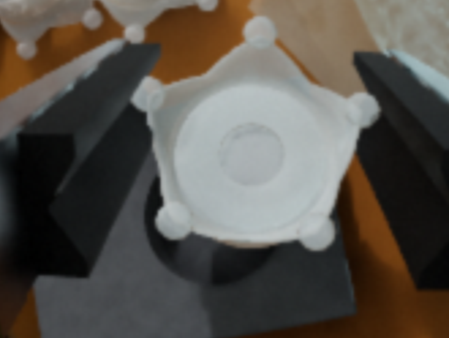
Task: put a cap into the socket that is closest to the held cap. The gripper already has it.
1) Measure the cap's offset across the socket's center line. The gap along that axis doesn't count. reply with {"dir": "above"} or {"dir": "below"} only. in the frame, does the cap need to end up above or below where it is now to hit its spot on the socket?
{"dir": "below"}
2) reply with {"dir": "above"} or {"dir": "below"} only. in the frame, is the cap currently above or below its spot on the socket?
{"dir": "above"}
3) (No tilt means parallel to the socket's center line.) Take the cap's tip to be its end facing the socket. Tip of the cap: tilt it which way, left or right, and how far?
10° to the right
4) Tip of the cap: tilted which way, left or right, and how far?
10° to the left
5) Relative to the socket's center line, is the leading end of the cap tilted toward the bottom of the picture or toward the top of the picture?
Down
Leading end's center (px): (250, 172)
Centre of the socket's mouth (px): (212, 212)
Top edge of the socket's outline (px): (213, 142)
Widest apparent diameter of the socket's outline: 144 px
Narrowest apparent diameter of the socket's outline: 138 px
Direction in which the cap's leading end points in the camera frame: [-0.01, 0.21, 0.98]
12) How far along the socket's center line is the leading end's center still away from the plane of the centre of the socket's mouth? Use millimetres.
Hard to tell from this far: roughly 7 to 24 mm. A closer look would help.
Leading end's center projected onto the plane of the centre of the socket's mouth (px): (256, 180)
